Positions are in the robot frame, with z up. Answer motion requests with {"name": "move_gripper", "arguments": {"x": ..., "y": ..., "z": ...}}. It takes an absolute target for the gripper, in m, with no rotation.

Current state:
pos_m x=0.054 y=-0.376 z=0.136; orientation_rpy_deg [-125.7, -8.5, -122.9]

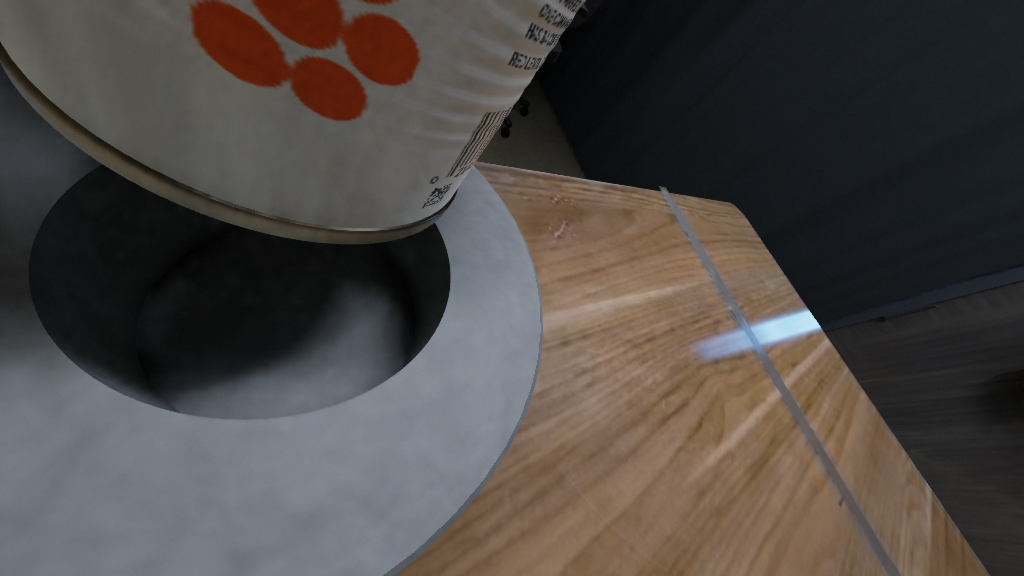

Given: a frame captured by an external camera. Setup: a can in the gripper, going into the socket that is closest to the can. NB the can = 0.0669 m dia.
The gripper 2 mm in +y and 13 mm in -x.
{"name": "move_gripper", "arguments": {"x": 0.041, "y": -0.374, "z": 0.136}}

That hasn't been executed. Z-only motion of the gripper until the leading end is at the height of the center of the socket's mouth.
{"name": "move_gripper", "arguments": {"x": 0.054, "y": -0.376, "z": 0.119}}

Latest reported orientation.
[-125.7, -8.5, -122.9]
